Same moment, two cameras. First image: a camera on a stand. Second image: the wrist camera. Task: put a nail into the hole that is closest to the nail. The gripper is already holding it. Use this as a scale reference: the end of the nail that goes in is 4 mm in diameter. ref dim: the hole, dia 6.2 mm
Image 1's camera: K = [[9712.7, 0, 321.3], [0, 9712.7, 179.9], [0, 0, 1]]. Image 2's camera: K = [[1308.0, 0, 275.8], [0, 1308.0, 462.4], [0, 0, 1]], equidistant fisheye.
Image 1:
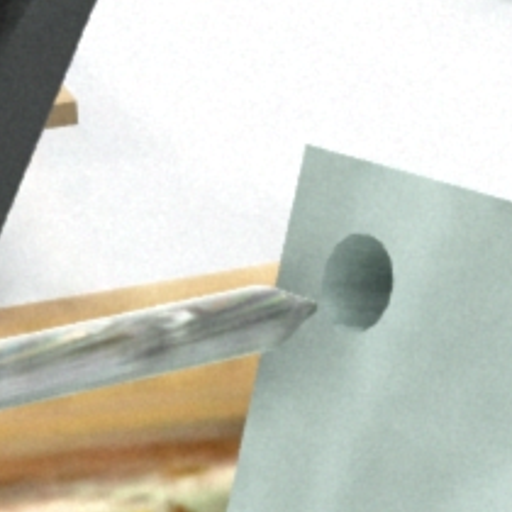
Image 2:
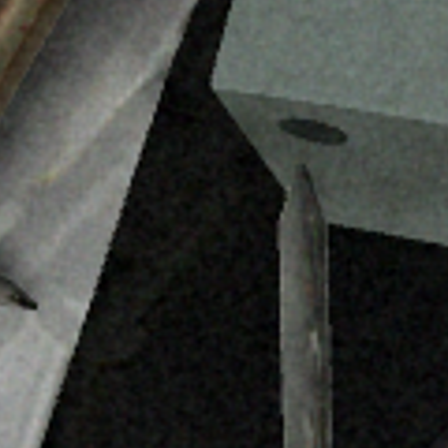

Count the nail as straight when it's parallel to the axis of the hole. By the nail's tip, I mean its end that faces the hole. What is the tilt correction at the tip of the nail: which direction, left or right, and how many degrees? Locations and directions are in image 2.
Right, 15°

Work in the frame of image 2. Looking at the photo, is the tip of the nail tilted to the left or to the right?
To the left.

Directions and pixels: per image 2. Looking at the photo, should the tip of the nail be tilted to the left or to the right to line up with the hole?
To the right.

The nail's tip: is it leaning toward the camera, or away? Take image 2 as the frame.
toward

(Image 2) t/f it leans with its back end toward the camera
false

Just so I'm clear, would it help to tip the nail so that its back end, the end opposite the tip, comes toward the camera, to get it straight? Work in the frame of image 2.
Yes

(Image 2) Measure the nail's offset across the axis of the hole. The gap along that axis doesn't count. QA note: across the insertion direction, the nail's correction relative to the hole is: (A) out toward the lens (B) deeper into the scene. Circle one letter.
A

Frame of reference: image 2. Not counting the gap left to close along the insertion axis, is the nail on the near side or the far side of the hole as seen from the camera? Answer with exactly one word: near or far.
far

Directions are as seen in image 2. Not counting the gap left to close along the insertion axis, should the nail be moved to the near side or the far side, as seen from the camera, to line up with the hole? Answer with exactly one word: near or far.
near
